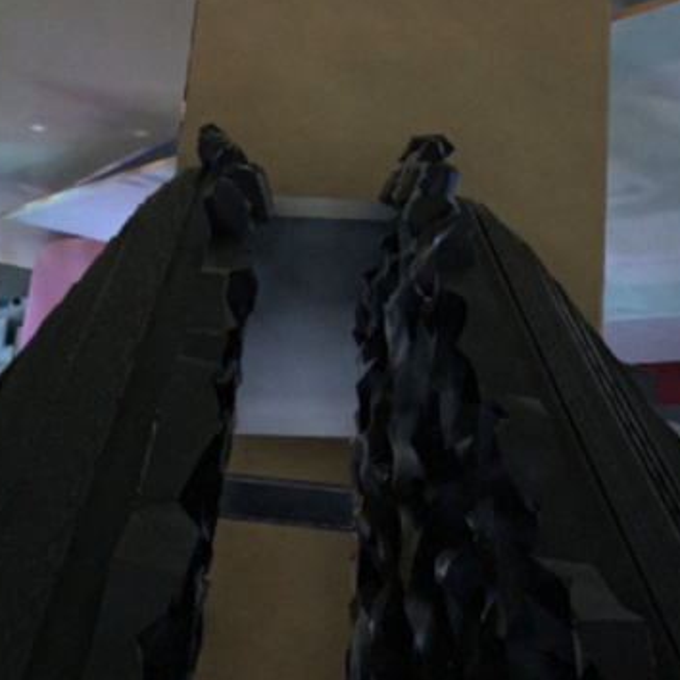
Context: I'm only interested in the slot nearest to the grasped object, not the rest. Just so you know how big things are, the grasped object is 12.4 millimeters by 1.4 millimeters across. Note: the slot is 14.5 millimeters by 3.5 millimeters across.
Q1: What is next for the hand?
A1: Tilt the grasped object's tail end 4° left and 19° down in the image, pivoting on its leading end. Turn it 5° clockwise, as seen from its tail end. Move the grasped object 1 mm right and 6 mm down in the image. Then push it straight in.

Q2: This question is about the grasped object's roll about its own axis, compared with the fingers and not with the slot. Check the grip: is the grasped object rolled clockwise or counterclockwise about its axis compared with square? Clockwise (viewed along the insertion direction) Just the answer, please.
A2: counterclockwise

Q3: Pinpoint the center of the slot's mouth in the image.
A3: (288, 502)

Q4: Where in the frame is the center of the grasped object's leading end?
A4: (279, 428)

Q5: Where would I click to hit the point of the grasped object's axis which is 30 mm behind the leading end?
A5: (325, 219)

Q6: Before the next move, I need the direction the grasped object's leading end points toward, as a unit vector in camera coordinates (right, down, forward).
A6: [-0.06, 0.53, 0.85]

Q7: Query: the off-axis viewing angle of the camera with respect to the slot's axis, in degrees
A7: 2°

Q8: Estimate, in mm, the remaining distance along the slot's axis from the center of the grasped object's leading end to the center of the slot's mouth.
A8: Can't tell exactly when looking along the axis: probably 8 to 19 mm. A side view would help.

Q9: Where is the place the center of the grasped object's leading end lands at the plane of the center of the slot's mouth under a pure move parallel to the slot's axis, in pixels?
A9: (274, 440)
